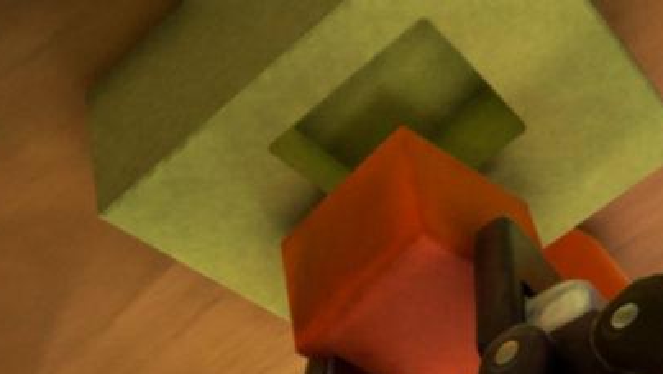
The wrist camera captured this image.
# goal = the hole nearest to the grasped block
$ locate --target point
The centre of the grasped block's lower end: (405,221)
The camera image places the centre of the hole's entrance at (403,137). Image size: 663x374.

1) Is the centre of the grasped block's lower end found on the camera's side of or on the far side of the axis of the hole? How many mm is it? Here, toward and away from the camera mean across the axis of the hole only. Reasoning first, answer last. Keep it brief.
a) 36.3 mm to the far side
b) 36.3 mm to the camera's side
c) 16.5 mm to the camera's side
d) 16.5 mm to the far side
Leading end at (405,221), hole at (403,137)
Gap along the axis ≈ 5.1 mm
Pushed straight in, it lands at (398,204)
Its miss has a component of 59.9 px away from the camera
Scale that way ≈ 3.63 px/mm
Offset = 59.9 / 3.63 = 16.5 mm
So: d
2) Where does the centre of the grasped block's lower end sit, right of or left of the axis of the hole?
Left
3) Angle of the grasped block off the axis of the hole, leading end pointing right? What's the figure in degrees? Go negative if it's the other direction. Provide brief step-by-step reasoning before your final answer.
Leading end at (405,221)
20 mm back along its center line: (423,297)
If it were straight, that would be at (433,294)
The difference has a component of 11.2 px left
At about 5.3 px/mm, that's 11.2 / 5.3 = 2.1 mm
Its rear end leans asin(2.1 / 20) = 6° that way, so its leading end points right
So: 6
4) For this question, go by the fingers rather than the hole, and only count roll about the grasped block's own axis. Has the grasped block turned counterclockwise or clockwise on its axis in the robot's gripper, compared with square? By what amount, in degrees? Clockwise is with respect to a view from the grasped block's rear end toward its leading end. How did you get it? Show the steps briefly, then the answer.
Across its leading end, its midline runs from (346,274) to (470,164)
Square in the fingers, that would run from (335,268) to (480,171)
So it's rolled about 10° counterclockwise
So: Counterclockwise, 10 degrees
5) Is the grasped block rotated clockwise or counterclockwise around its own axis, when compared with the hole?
Counterclockwise
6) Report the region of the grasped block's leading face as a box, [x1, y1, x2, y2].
[276, 122, 532, 302]
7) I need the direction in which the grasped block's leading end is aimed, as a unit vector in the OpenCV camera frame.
[-0.18, -0.77, 0.62]
